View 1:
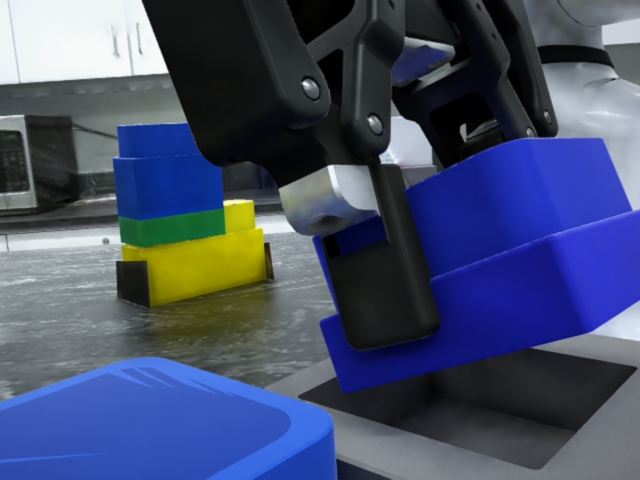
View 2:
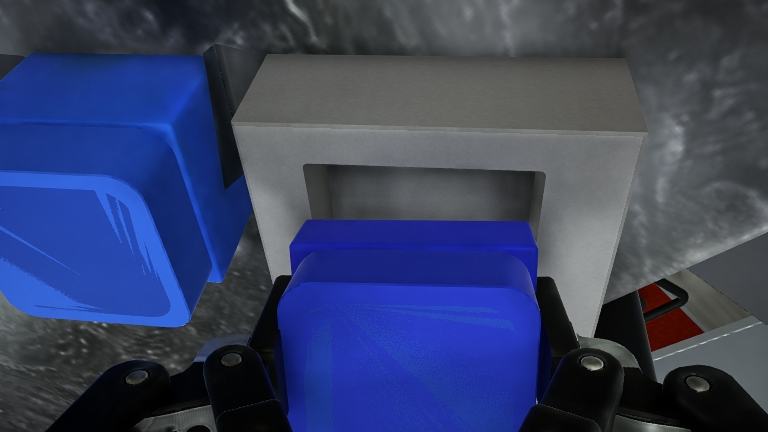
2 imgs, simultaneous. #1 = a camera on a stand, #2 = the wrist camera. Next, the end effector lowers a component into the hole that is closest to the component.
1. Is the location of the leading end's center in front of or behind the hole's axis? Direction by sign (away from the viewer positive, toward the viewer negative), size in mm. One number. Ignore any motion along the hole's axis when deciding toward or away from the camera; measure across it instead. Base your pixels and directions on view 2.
12.7

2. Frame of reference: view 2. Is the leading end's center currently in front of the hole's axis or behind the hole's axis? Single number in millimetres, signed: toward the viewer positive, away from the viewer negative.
-12.7

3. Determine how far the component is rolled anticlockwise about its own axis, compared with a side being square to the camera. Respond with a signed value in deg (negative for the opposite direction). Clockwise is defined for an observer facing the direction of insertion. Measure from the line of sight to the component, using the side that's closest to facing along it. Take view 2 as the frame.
6

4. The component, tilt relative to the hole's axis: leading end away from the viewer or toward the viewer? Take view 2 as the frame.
Away

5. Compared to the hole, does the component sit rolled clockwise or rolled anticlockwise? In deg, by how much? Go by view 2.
Anticlockwise, 1°
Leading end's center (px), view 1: (512, 333)
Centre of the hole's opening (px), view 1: (469, 381)
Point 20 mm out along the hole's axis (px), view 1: (467, 308)
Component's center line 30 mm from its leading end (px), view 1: (468, 219)
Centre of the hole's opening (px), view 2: (423, 253)
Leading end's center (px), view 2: (416, 320)
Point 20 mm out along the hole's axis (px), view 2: (417, 304)
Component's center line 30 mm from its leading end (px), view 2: (409, 379)
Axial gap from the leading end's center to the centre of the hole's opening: 15.5 mm
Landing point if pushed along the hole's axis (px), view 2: (420, 281)
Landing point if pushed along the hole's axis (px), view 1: (513, 393)

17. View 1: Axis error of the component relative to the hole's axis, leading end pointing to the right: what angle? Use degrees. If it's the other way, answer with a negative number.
19

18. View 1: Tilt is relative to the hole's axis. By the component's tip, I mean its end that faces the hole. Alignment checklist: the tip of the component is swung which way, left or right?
right

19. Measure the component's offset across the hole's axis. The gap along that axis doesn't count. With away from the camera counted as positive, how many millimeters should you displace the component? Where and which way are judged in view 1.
6.7 mm

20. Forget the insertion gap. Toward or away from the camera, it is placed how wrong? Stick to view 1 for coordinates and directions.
Too much toward the camera
